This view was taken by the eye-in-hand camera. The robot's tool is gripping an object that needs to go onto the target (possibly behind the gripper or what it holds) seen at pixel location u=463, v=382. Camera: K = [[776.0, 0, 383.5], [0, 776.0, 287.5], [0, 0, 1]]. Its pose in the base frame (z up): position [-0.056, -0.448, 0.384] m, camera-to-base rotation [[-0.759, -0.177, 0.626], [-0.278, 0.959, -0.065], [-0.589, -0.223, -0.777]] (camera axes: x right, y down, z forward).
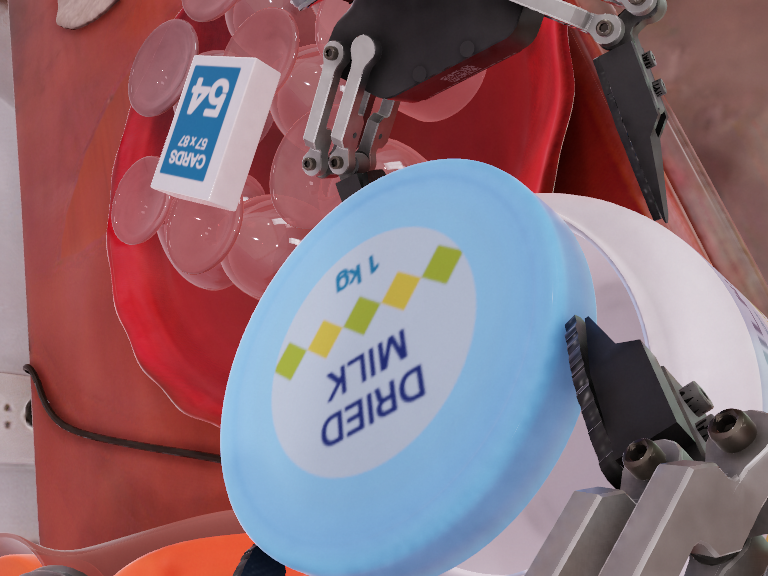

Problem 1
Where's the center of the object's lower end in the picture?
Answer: (402, 367)
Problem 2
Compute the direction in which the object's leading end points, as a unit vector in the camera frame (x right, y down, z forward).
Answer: [0.65, 0.45, 0.61]
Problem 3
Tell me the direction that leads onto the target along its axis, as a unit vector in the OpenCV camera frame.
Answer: [0.59, 0.22, 0.78]
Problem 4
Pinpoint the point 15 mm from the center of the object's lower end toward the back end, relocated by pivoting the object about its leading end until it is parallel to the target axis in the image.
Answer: (370, 359)
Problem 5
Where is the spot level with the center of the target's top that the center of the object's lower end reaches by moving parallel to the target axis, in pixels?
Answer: (437, 376)
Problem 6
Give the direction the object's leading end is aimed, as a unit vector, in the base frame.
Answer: [-0.19, 0.21, -0.96]
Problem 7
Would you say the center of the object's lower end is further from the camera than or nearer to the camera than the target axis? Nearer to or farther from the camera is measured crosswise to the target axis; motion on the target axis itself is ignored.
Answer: Further
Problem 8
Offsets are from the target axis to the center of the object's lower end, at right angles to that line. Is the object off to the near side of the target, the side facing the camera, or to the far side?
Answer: far
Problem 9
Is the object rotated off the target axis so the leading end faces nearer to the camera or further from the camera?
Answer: Nearer
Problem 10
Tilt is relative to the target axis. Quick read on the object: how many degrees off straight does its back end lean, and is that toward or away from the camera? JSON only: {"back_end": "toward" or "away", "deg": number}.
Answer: {"back_end": "away", "deg": 11}
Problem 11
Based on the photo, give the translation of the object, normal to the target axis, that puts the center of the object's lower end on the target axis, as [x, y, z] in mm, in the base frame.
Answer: [-9.0, -0.6, 0.0]
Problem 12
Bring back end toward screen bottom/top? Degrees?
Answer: Toward screen bottom, 13°
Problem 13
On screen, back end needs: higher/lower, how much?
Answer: Lower, 13°
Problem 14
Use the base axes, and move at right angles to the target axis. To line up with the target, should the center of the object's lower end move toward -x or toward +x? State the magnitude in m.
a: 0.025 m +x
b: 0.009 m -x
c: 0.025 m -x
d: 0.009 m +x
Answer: b
